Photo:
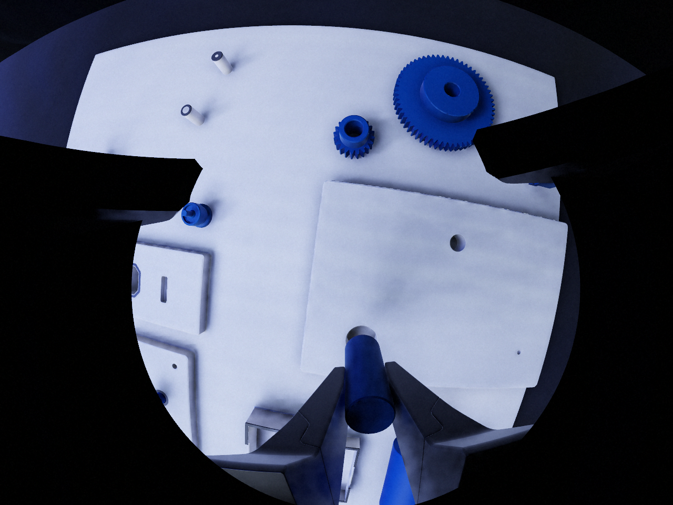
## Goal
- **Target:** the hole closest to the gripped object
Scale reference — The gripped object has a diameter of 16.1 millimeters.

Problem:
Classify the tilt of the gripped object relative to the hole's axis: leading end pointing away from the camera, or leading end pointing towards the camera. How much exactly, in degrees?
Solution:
Towards, 6 degrees
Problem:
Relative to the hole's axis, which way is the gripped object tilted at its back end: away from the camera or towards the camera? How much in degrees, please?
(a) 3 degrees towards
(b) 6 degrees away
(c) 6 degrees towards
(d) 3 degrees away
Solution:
b
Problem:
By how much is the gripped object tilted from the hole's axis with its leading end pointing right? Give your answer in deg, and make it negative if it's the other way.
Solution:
-1
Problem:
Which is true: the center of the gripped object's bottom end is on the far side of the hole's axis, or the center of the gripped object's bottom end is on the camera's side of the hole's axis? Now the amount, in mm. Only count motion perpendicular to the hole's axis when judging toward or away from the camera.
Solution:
Camera's side, 3.1 mm
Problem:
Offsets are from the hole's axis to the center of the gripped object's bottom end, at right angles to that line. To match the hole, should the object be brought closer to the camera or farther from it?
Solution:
Farther
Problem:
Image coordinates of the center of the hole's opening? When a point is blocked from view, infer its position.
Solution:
(361, 340)
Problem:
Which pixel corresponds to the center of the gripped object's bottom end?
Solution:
(362, 350)
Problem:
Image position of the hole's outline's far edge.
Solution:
(362, 355)
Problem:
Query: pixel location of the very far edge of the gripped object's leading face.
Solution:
(363, 365)
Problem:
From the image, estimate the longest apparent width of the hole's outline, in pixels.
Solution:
31 px
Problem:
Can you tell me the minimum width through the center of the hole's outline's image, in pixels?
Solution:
29 px
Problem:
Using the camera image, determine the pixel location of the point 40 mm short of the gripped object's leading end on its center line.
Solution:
(368, 400)
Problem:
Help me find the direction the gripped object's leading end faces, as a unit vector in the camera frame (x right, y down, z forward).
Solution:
[0.02, -0.14, 0.99]
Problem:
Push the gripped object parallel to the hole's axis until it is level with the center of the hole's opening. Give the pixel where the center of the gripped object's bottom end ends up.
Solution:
(360, 335)
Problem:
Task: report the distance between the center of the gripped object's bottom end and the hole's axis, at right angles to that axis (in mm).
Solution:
3.1 mm
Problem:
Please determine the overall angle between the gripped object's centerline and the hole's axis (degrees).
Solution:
6 degrees
